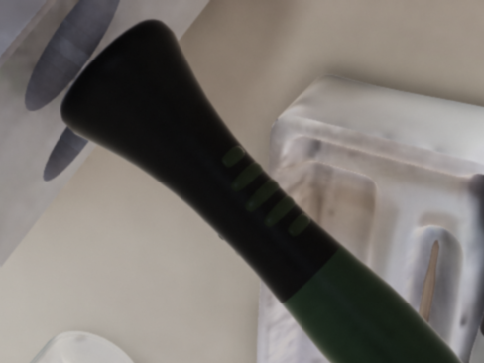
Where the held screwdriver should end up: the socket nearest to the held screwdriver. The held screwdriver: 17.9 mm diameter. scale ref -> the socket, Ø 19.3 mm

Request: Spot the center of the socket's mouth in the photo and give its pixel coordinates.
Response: [74, 44]

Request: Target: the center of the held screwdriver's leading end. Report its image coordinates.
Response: [102, 61]

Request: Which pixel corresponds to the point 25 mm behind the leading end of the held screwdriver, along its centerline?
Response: [245, 206]

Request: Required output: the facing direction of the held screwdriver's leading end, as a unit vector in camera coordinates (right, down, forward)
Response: [-0.69, -0.70, -0.20]

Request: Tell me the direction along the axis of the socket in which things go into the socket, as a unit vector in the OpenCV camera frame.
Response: [-0.79, -0.57, -0.21]

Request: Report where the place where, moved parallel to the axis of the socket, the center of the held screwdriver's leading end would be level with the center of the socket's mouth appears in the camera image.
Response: [86, 48]

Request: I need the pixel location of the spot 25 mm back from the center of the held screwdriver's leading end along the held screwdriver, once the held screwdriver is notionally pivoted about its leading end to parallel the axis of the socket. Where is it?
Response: [265, 183]

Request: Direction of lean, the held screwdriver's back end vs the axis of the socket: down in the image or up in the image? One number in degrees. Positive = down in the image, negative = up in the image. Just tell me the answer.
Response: +9

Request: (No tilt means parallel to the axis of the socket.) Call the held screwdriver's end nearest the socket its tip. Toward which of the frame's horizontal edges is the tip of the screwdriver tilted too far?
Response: Toward the top edge

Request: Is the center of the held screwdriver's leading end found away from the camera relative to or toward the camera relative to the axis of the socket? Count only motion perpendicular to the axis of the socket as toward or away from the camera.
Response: away

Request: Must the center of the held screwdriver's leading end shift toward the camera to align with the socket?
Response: yes
